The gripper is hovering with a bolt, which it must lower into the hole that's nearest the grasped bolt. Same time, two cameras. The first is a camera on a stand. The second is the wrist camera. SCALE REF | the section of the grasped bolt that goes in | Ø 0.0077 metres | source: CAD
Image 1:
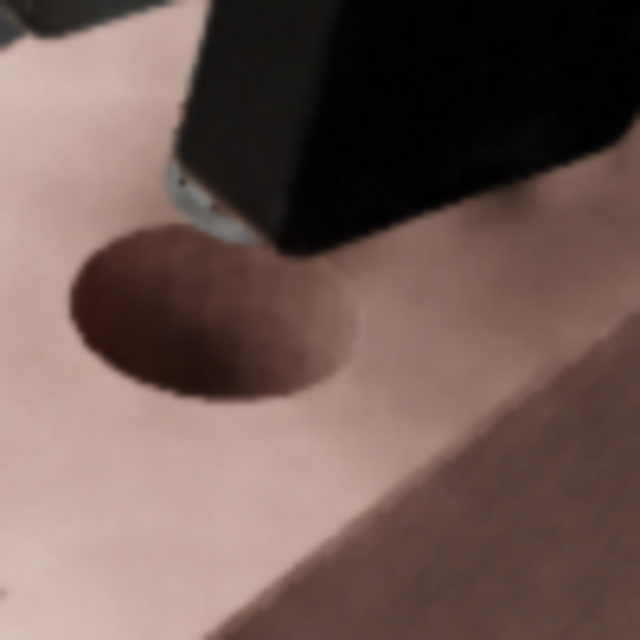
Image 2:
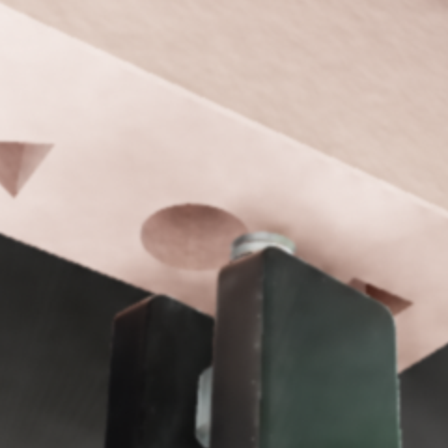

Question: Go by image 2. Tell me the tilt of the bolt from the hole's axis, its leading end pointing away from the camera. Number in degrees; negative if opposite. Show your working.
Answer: If it were straight, the bolt would be seen about 53° from end-on
It's seen about 60° from end-on
Its rear end leans 60 - 53 = 7° further from the camera, so its leading end points nearer to the camera
So: -7
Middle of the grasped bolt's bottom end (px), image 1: (246, 192)
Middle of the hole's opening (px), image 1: (217, 309)
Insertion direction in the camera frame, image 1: [-0.02, 0.79, 0.61]
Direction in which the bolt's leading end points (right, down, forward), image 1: [-0.14, 0.76, 0.63]
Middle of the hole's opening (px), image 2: (194, 238)
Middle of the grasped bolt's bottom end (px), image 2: (263, 248)
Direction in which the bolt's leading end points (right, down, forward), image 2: [0.11, -0.90, 0.43]
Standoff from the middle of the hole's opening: 0.7 mm
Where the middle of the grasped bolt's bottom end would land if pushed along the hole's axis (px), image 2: (263, 244)
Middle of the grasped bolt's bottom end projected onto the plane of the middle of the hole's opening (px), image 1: (245, 205)
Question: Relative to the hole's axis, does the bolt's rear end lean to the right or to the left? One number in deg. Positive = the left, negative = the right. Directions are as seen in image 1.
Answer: -7
